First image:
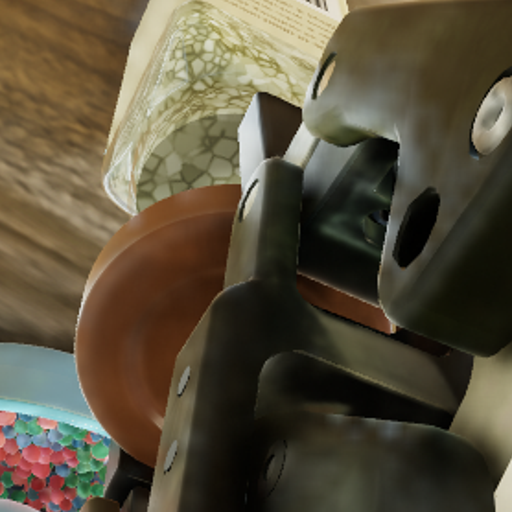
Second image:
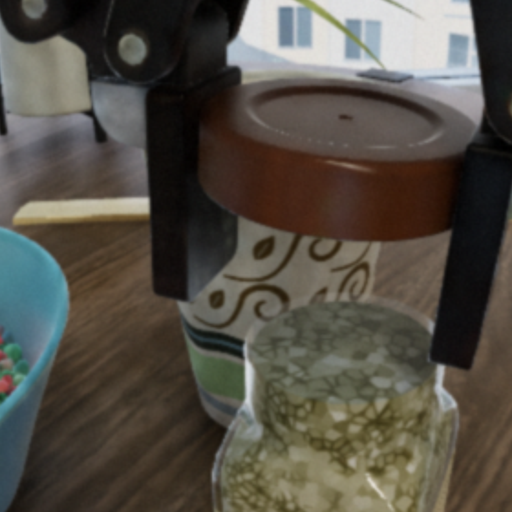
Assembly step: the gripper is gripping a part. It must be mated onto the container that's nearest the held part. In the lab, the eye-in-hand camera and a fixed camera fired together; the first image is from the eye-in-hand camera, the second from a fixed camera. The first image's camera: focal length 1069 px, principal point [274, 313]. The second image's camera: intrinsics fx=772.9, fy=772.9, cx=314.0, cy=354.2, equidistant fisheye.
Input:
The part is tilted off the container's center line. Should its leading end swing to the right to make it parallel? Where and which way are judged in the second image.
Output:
Yes
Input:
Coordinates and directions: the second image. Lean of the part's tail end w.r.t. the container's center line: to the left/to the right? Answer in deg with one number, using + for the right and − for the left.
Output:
4.7
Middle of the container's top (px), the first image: [234, 209]
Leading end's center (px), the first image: [233, 322]
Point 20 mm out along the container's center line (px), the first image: [234, 271]
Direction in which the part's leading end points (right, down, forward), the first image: [-0.06, -0.50, 0.87]
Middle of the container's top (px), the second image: [346, 341]
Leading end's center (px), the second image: [338, 181]
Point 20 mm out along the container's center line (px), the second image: [349, 242]
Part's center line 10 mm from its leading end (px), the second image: [344, 122]
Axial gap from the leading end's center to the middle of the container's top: 0.031 m
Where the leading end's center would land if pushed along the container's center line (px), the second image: [334, 341]
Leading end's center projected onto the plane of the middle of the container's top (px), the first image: [232, 219]
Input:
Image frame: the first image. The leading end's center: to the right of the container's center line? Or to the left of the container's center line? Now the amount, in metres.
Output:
0.000 m
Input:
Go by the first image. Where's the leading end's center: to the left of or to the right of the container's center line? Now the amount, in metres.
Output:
0.000 m
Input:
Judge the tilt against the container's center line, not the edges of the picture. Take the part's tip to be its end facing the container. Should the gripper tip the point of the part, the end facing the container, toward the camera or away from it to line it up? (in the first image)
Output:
Toward the camera
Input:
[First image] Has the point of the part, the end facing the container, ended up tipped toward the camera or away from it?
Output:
Away from it
